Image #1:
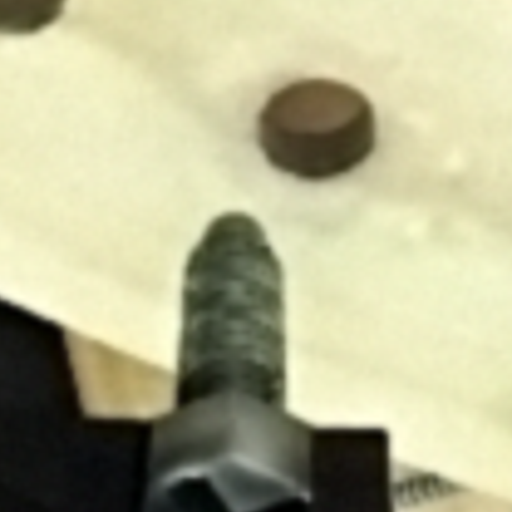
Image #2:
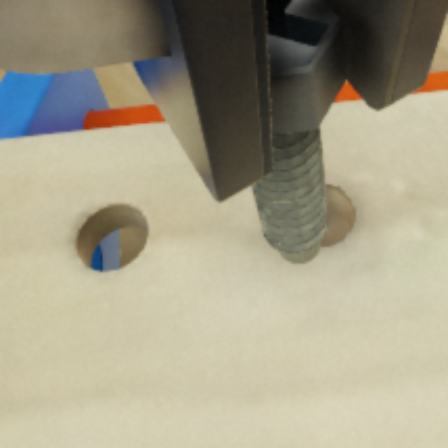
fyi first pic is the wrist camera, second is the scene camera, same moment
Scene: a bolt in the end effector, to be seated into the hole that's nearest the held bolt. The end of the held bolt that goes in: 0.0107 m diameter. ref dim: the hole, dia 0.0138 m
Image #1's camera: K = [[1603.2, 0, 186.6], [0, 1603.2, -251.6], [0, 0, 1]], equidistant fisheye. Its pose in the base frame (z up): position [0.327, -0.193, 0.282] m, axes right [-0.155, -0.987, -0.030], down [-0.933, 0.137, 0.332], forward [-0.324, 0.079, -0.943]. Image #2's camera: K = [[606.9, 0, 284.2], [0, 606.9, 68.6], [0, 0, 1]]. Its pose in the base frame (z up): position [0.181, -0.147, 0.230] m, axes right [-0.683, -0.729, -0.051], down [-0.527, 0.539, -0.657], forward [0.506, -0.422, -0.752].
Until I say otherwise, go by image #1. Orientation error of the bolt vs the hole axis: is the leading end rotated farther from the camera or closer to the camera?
Farther

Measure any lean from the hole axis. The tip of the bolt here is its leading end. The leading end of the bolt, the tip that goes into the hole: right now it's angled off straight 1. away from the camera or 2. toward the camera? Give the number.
1
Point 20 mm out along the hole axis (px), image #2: [317, 157]
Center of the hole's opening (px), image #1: [316, 130]
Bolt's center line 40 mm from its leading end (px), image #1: [229, 459]
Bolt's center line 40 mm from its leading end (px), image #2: [272, 87]
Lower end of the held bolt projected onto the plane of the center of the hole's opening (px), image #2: [301, 271]
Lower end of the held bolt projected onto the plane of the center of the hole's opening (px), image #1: [234, 183]
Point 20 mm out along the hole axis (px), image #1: [324, 230]
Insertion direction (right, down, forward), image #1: [0.03, -0.33, 0.94]
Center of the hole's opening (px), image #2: [318, 212]

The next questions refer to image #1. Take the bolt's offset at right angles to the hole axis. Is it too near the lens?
No

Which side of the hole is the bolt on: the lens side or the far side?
the far side
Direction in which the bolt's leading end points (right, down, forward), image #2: [0.10, 0.70, 0.71]
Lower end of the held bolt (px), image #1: [234, 237]
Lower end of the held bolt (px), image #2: [299, 245]

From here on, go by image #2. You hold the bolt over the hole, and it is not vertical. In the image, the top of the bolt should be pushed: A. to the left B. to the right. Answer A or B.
B

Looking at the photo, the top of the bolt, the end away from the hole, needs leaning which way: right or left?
right
